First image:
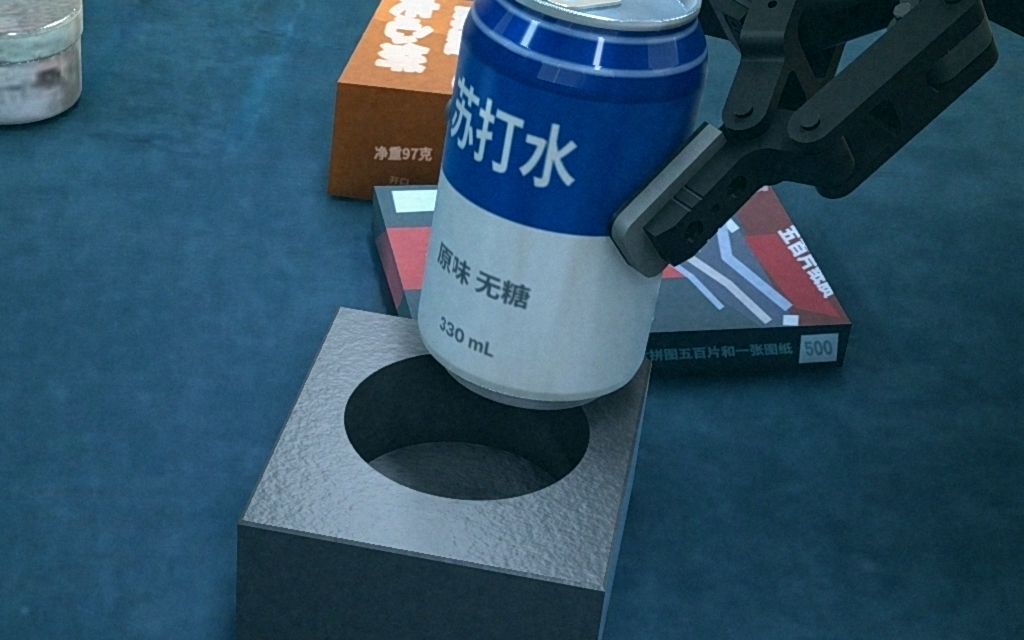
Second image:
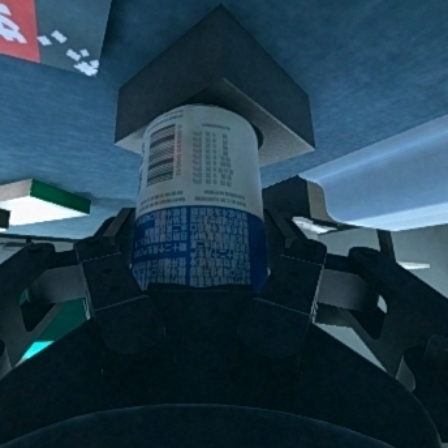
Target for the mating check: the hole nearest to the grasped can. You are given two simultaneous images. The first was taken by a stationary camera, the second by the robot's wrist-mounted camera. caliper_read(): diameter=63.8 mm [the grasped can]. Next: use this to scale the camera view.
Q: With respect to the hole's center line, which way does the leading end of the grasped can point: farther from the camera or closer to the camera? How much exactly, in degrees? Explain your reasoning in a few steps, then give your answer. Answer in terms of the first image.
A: If it were straight, the grasped can would be seen about 55° from end-on
It's seen about 60° from end-on
Its back end leans 60 - 55 = 5° farther from the camera, so its leading end points closer to the camera
So: 5° closer
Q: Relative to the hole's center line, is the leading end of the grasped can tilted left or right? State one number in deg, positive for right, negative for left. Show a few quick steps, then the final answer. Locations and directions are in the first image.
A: Leading end at (525, 363)
50 mm back along its center line: (555, 205)
If it were straight, that would be at (542, 209)
The difference has a component of 12.3 px right
At about 3.75 px/mm, that's 12.3 / 3.75 = 3.3 mm
Its back end leans asin(3.3 / 50) = 4° that way, so its leading end points left
So: -4
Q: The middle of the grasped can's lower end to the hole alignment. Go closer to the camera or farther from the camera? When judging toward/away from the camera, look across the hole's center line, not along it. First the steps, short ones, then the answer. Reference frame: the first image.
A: The first image: leading end at (525, 363), hole at (467, 422)
The second image: leading end at (199, 131), hole at (212, 144)
Let g be the gap along the axis, d the offset away from the first image's camera, and s the offset to the right in the first image
s ≈ 14.2 mm
In the first image it looks 18.0 mm out along the axis: 0.8 g + 0.59 d - 0.01 s = 18.0
In the second image it looks -7.6 mm out along the axis: 0.89 g - 0.32 d - 0.33 s = -7.6
Solving: g = 5.2 mm, d = 23.7 mm
So: closer
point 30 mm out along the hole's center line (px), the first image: (476, 331)
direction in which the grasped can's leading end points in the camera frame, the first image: [-0.16, 0.86, 0.49]
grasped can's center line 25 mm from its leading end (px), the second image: (199, 170)
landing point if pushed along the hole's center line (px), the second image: (199, 123)
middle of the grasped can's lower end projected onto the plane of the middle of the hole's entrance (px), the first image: (523, 378)
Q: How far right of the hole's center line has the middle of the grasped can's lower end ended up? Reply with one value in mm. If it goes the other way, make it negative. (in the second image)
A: -7.8
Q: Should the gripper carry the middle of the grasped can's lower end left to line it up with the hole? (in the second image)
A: no
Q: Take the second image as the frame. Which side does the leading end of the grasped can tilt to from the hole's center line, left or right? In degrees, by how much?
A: 1° right
